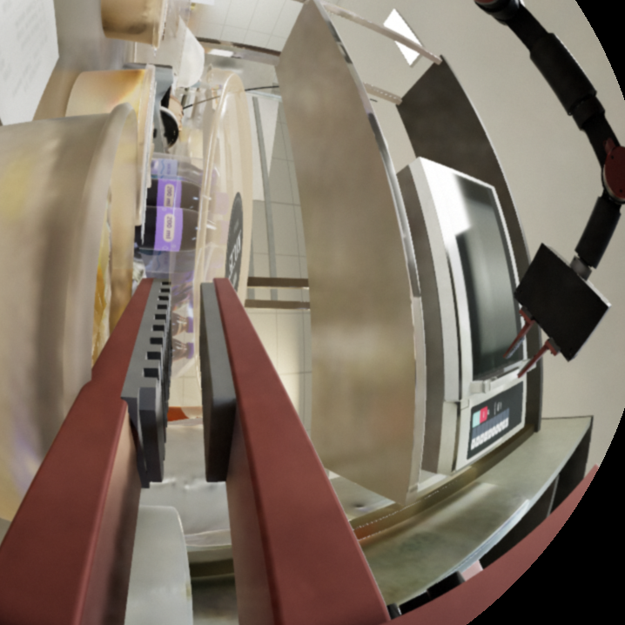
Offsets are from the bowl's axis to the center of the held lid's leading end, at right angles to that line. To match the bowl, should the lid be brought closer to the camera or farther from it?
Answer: Closer
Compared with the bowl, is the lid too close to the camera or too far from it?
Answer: Too far
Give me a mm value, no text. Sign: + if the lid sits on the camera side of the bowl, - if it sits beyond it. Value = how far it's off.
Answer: -27
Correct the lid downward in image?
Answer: Yes
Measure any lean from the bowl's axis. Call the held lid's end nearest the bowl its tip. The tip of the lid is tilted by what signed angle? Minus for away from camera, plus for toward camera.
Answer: -23°
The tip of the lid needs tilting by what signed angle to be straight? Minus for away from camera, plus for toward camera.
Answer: +23°
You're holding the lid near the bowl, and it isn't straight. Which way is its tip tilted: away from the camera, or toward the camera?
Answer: away
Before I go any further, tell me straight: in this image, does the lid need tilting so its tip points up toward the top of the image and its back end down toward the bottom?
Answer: No
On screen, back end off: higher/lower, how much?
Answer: Lower, 3°
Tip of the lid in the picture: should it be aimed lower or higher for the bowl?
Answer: lower
